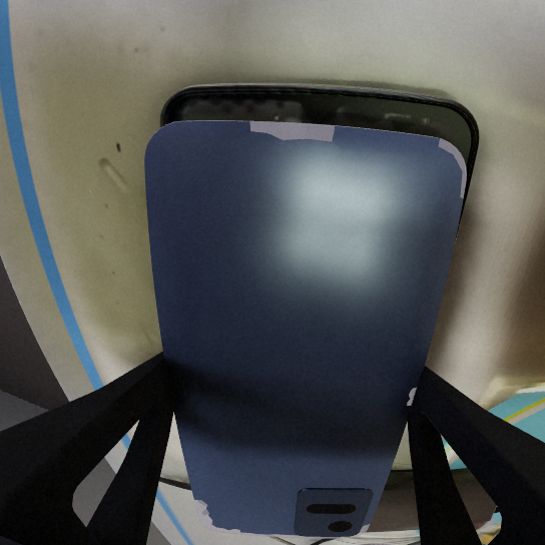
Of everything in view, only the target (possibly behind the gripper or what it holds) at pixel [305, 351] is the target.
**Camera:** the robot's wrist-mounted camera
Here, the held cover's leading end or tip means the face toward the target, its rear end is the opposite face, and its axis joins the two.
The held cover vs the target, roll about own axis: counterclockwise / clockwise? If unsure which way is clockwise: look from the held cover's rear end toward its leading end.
clockwise
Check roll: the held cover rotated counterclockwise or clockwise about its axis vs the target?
clockwise
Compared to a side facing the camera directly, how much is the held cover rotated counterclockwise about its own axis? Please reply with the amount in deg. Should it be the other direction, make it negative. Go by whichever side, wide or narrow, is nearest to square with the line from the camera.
-1
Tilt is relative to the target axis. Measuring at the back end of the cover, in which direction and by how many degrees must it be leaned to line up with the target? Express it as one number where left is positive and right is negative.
+7°
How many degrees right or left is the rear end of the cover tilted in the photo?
7° right.
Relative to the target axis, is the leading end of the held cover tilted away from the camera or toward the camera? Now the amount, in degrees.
away, 12°
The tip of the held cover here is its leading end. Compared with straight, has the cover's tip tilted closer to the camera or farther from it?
Farther from the camera.
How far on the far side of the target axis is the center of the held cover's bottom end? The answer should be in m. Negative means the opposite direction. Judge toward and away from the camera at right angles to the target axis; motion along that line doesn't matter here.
0.0005
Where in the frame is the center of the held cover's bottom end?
(291, 408)
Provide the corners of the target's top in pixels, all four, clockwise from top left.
(153, 88), (487, 105), (381, 472), (224, 451)
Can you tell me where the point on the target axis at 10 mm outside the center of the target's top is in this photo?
(300, 373)
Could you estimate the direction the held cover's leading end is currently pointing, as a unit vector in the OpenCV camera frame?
[0.00, -0.44, 0.90]
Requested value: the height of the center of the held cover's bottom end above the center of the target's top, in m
0.0236 m
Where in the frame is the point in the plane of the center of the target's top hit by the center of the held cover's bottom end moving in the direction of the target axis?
(302, 351)
